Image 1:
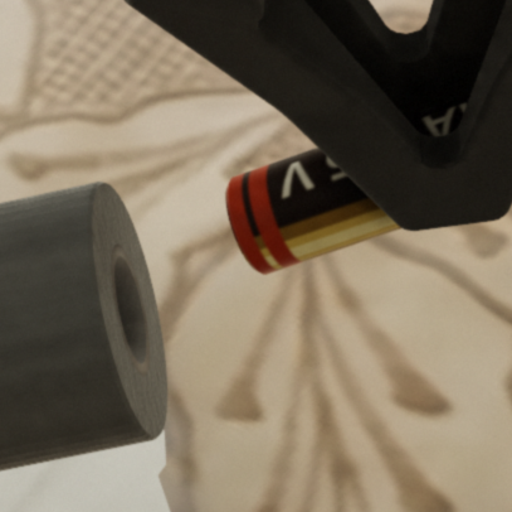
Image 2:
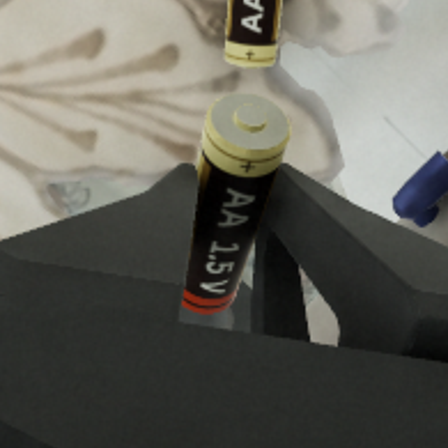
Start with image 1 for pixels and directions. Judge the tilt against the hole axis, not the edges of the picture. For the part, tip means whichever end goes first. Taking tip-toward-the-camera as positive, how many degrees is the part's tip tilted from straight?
-7 degrees

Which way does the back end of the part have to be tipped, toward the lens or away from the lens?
Away from the lens

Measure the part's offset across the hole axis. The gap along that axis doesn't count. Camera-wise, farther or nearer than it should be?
Nearer

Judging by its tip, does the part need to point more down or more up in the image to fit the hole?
up

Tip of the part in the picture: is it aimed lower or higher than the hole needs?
lower

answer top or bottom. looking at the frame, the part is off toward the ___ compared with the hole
top

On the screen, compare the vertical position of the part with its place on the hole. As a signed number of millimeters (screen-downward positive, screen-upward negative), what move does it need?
+7.9 mm
